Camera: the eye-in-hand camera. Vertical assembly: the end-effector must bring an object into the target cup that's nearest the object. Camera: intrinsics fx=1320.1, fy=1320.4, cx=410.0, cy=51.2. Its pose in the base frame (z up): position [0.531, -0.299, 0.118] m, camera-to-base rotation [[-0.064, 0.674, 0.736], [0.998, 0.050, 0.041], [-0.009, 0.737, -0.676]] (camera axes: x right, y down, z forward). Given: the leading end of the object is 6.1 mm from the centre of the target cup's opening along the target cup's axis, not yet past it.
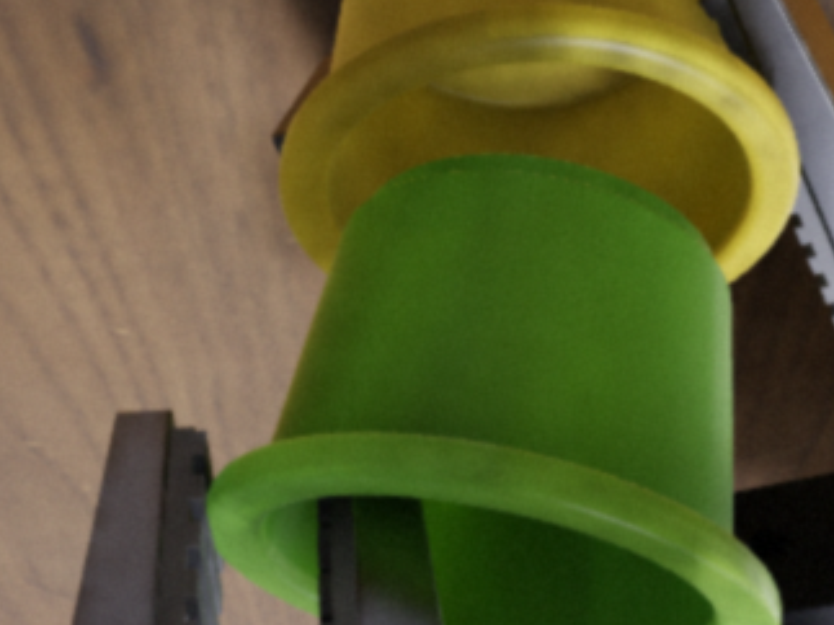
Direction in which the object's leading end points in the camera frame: [0.20, -0.77, 0.61]
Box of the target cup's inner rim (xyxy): [325, 65, 752, 317]
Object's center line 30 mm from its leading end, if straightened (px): (554, 542)
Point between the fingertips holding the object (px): (267, 507)
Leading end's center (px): (535, 254)
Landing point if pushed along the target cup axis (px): (532, 206)

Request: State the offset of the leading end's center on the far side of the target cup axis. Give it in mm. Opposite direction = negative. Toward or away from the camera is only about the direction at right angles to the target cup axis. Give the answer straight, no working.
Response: 0

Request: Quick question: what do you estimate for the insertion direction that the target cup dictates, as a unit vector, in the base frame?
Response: [0.00, 0.00, -1.00]

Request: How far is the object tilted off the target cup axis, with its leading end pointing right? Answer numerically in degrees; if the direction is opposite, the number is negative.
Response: +11

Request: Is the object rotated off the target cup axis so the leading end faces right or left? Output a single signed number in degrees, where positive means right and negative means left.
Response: +11

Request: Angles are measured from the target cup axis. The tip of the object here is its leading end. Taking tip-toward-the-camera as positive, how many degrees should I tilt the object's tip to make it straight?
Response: -3 degrees

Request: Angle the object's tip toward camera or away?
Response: away

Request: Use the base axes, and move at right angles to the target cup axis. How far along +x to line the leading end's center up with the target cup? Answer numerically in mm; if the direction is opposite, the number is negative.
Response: 0
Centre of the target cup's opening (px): (535, 207)

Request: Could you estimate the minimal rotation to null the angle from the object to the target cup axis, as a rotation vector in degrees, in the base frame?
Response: [-11, -5, 0]
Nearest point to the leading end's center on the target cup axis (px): (538, 255)
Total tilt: 12 degrees
